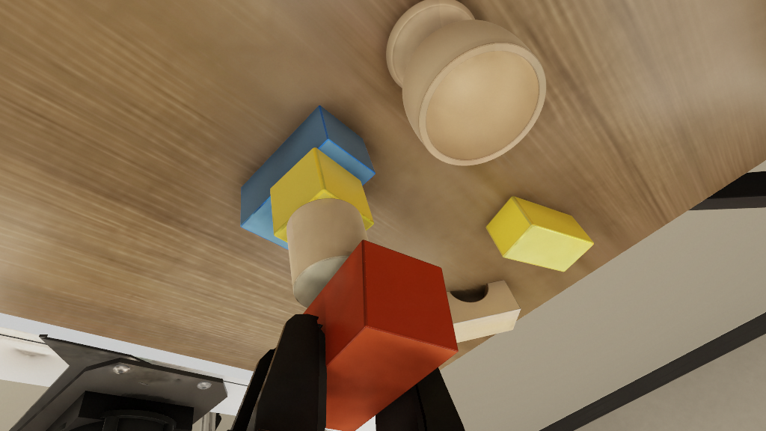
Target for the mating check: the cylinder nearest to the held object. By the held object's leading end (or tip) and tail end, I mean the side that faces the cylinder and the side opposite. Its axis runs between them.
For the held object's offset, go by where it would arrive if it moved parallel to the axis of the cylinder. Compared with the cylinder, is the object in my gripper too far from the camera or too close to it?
It's too far from the camera.
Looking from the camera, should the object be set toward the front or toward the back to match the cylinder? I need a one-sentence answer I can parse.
It should be set toward the front.
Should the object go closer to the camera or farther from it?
Closer
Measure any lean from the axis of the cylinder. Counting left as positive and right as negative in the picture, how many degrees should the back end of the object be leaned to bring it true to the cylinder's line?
-10°
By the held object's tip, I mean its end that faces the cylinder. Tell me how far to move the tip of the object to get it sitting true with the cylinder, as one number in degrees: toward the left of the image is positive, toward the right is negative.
10°
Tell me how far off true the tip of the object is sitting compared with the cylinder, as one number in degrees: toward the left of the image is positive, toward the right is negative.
-10°
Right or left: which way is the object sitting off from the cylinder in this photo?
right
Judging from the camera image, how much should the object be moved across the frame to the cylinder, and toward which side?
5 mm toward the left
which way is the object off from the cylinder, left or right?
right
